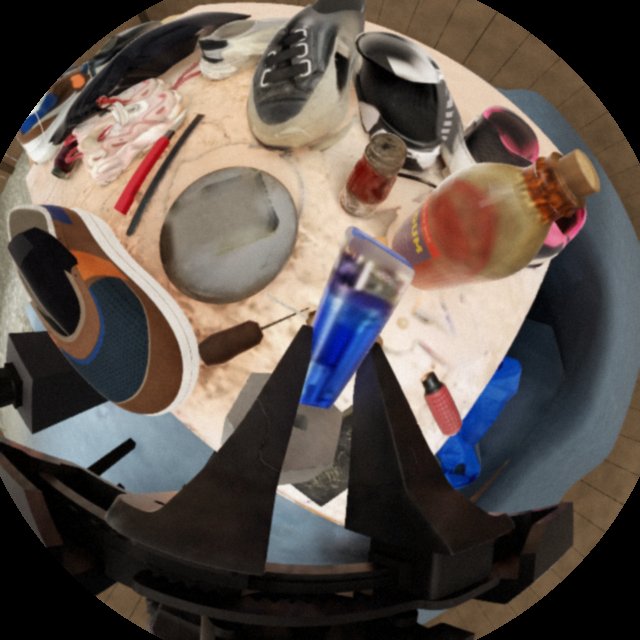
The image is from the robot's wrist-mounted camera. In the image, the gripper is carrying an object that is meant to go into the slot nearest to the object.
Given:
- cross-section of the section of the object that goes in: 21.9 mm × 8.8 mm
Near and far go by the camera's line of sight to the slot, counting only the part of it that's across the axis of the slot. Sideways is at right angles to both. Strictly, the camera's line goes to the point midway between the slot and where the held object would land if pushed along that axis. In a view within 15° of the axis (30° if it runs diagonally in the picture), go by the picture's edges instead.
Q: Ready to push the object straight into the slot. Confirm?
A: Not yet. Tilt the object's back end 4.2° right and 4.7° away from the camera, pivoting on its leading end. Twist it 11.0° clockwise, as seen from its back end. Move the object 3 mm left. Then guide it straight in.
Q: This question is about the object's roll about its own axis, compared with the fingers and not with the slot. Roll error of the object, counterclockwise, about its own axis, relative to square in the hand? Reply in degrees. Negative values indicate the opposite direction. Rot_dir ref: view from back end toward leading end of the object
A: -0.9
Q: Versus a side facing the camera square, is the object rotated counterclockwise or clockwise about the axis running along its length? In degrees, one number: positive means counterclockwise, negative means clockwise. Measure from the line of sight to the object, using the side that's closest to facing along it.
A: 18.4
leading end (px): (309, 399)
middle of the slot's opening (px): (289, 416)
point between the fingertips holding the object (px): (334, 340)
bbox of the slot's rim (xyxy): [271, 403, 307, 430]
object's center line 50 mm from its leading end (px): (346, 325)
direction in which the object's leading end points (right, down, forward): [-0.29, 0.74, 0.61]
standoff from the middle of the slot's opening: 23 mm
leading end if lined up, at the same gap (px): (303, 395)
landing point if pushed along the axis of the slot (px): (294, 420)
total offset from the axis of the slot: 3 mm
